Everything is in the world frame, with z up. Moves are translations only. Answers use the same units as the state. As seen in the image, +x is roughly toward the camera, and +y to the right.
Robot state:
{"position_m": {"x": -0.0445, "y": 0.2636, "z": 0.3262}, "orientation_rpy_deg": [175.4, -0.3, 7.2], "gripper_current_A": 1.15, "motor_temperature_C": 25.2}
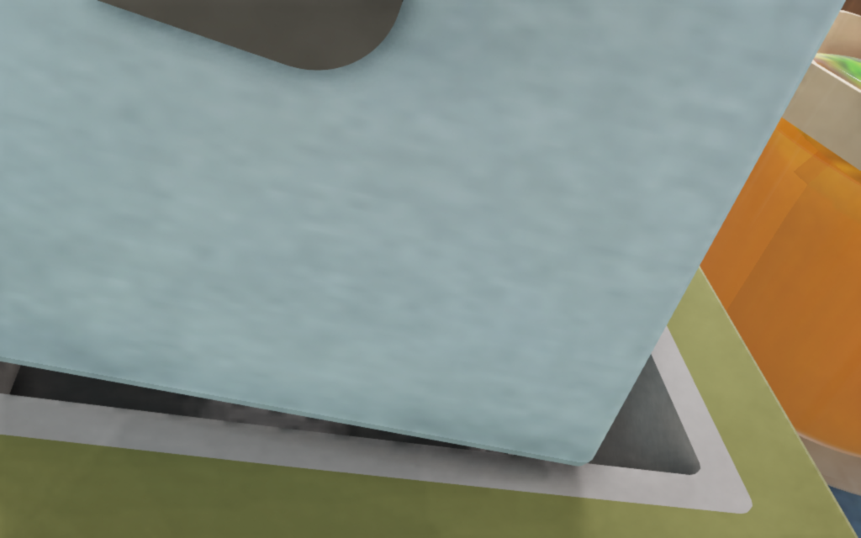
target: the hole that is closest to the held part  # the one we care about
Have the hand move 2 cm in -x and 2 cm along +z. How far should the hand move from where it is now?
{"x": -0.0200, "y": 0.0000, "z": 0.0200}
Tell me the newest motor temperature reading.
25.2 C
